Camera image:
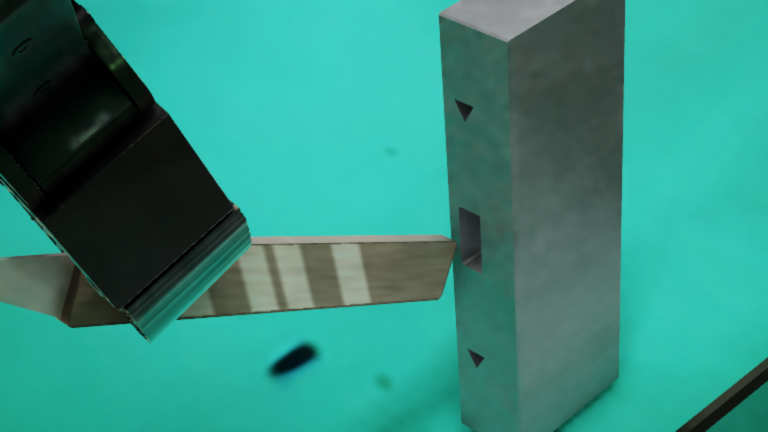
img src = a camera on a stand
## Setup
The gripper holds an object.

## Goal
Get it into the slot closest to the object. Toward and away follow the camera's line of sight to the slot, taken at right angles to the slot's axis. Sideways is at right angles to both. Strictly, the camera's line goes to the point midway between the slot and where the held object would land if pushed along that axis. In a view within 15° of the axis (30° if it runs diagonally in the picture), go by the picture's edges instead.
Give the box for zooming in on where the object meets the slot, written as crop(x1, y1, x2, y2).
crop(120, 62, 490, 432)
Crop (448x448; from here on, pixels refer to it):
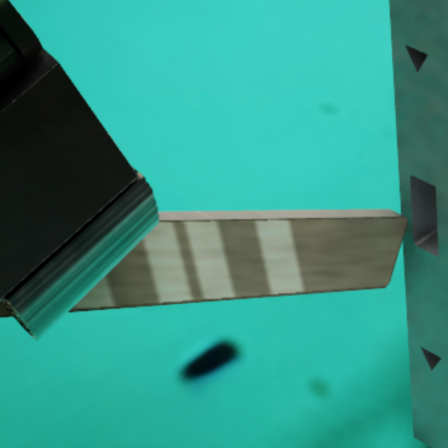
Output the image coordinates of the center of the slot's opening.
[424, 216]
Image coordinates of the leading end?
[390, 247]
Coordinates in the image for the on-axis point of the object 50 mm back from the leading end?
[210, 254]
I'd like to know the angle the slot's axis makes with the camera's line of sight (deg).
54.2 degrees
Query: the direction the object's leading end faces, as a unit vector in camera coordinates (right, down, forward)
[0.67, 0.00, 0.75]
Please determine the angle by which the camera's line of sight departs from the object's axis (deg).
39.8 degrees
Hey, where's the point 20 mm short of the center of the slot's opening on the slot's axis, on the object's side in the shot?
[353, 265]
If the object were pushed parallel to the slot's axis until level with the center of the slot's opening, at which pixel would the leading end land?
[408, 234]
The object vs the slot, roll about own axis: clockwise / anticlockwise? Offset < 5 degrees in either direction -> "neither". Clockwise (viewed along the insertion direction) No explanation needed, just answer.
neither
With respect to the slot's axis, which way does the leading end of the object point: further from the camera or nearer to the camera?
Further
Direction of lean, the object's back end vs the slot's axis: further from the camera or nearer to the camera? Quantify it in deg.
Nearer, 20.4 degrees
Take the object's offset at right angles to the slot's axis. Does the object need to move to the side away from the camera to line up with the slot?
No
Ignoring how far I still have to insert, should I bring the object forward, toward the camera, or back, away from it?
I should bring it forward.
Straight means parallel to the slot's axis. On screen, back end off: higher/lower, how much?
Higher, 20.2°
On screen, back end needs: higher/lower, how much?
Lower, 20.2°
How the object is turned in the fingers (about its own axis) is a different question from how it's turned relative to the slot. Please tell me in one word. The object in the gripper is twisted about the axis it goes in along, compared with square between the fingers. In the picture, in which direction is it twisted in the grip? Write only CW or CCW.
CCW
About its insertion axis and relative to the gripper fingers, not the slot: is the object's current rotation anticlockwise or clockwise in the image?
anticlockwise
